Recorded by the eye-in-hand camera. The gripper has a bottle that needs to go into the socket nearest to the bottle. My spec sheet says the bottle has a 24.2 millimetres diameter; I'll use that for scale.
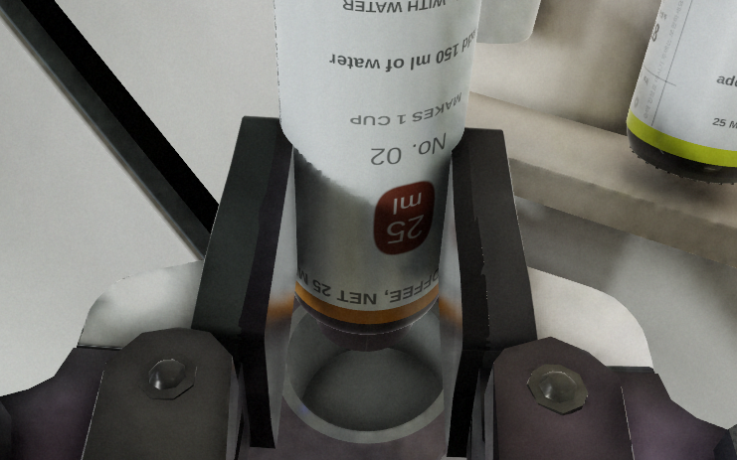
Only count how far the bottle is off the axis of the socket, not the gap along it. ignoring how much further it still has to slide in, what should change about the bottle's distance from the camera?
make it closer
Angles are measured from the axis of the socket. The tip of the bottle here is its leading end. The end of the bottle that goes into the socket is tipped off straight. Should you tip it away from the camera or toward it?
away
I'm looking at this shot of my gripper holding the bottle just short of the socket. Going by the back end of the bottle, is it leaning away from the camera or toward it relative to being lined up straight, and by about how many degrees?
Away from the camera, 9°
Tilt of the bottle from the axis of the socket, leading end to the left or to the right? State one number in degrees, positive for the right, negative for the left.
-5
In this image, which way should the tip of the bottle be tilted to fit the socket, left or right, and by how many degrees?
Right, 5 degrees
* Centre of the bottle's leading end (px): [364, 313]
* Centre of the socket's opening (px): [368, 354]
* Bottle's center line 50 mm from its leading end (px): [375, 32]
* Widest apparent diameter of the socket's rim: 164 px
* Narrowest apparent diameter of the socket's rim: 143 px
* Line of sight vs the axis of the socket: 30°
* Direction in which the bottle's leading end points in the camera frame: [-0.02, 0.75, 0.66]
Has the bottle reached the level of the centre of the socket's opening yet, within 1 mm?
No
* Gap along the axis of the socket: 10.4 mm
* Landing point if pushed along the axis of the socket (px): [367, 346]
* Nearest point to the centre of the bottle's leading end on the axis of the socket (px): [365, 321]
